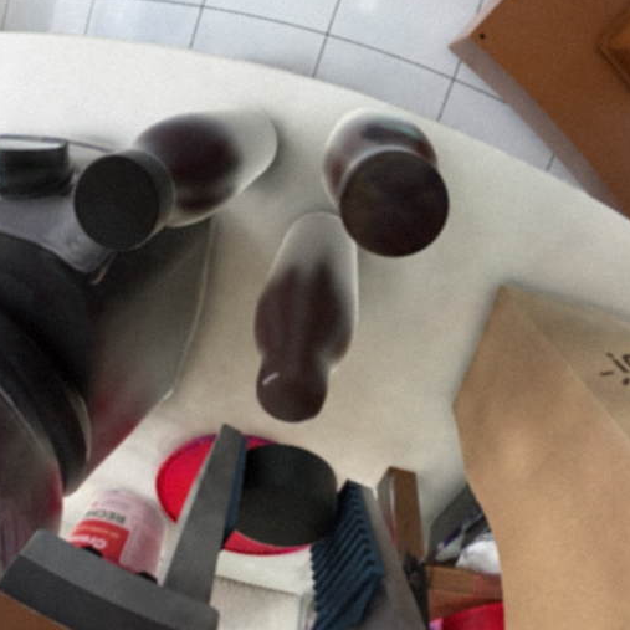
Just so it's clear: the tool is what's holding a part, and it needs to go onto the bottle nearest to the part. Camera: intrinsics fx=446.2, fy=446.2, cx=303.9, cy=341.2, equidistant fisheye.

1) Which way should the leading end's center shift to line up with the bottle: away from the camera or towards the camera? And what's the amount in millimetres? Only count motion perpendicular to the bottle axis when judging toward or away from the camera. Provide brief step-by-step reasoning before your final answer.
Leading end at [284, 479], bottle at [289, 402]
Gap along the axis ≈ 36.8 mm
Pushed straight on, it lands at [297, 402]
Its miss has a component of 1.8 px towards the camera
Scale that way ≈ 2.15 px/mm
Offset = 1.8 / 2.15 = 0.8 mm
=> away, 0.8 mm
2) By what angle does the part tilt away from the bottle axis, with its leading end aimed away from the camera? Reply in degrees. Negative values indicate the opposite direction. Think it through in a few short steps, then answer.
If it were straight, the part would be seen about 49° from end-on
It's seen about 51° from end-on
Its tail end leans 51 - 49 = 2° away from the camera, so its leading end points towards the camera
=> -2
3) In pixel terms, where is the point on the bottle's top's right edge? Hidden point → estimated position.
[318, 408]
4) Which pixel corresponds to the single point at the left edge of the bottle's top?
[259, 397]
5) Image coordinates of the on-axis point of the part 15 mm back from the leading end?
[277, 520]
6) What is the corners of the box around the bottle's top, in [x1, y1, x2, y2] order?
[260, 378, 318, 424]
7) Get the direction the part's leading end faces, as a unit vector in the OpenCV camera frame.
[0.10, -0.54, 0.84]
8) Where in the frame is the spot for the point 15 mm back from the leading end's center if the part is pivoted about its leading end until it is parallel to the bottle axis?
[277, 519]
